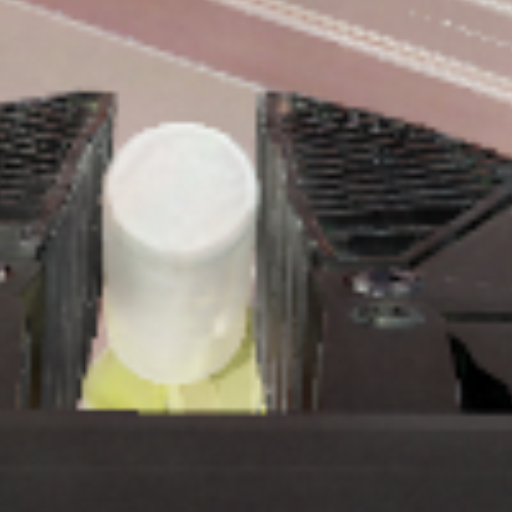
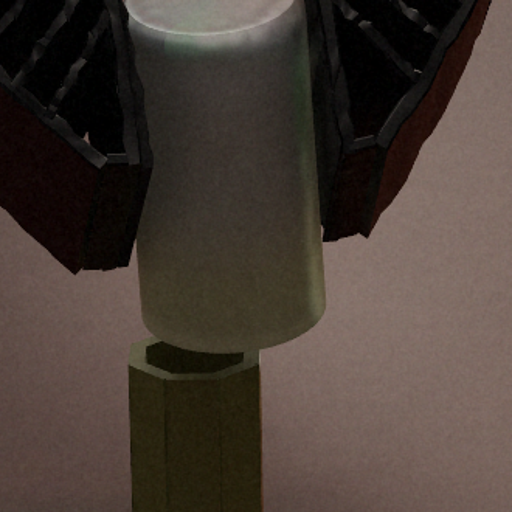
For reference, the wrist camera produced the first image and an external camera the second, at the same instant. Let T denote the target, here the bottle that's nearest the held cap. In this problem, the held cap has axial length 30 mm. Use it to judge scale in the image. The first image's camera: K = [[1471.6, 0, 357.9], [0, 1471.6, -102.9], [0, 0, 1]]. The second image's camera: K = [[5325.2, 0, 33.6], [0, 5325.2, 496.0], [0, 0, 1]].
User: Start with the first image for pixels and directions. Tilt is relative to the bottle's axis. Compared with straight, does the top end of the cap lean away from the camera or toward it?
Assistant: away
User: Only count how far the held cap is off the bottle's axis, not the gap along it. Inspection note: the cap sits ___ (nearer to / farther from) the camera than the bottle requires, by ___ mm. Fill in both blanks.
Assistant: Farther from, 1 mm
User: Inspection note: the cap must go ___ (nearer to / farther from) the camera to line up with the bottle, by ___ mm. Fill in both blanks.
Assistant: Nearer to, 1 mm
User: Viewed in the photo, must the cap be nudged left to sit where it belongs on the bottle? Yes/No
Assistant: No
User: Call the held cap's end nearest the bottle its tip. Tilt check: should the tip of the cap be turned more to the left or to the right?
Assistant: right
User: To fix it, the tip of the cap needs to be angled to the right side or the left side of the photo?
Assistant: It needs to be angled to the right side.
